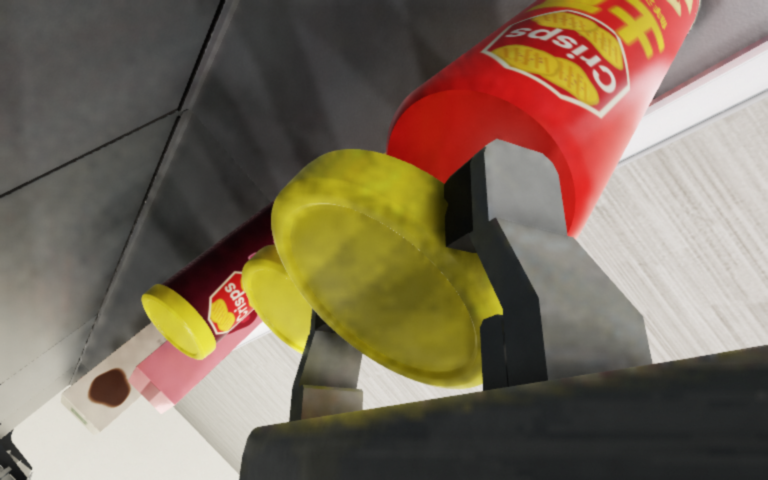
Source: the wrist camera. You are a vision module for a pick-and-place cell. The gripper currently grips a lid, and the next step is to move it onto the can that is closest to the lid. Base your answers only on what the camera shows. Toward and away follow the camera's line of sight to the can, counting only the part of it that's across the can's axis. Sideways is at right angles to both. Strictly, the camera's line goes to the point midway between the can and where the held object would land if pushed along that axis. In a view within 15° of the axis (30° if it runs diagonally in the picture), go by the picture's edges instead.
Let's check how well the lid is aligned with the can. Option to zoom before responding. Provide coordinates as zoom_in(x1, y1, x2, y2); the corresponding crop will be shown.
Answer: zoom_in(240, 10, 660, 430)
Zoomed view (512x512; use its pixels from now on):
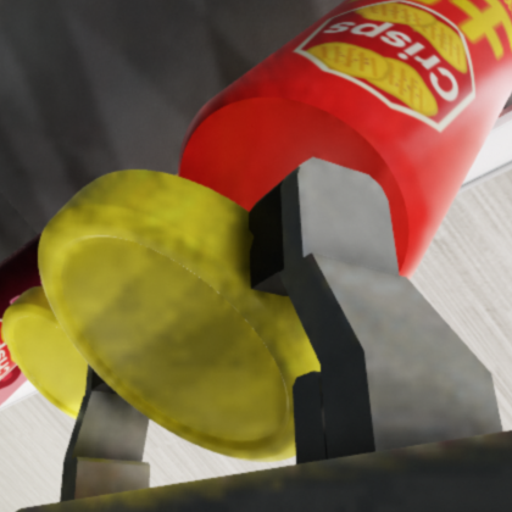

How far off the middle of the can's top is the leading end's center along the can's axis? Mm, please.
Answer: 34.5 mm

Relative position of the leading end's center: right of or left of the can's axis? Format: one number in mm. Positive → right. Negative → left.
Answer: -0.9

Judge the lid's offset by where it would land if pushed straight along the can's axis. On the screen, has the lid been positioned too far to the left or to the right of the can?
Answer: It has been positioned too far to the left.

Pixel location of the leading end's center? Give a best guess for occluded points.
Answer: [194, 310]

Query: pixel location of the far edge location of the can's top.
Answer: [226, 280]

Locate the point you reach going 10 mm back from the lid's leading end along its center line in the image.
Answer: [169, 341]

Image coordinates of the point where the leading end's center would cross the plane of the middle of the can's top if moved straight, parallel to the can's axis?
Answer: [265, 231]

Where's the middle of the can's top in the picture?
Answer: [282, 217]

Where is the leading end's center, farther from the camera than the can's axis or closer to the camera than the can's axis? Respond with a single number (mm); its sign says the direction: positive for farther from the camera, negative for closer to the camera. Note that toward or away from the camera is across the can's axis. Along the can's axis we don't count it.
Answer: 7.3

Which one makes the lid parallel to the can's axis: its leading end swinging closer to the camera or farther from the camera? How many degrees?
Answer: farther, 5°

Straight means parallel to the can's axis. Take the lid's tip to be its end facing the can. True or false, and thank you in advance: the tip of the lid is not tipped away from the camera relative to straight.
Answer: True

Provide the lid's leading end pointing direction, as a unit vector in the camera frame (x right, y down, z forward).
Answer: [0.56, -0.61, 0.55]

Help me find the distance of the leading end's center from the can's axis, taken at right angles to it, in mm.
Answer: 7.4 mm
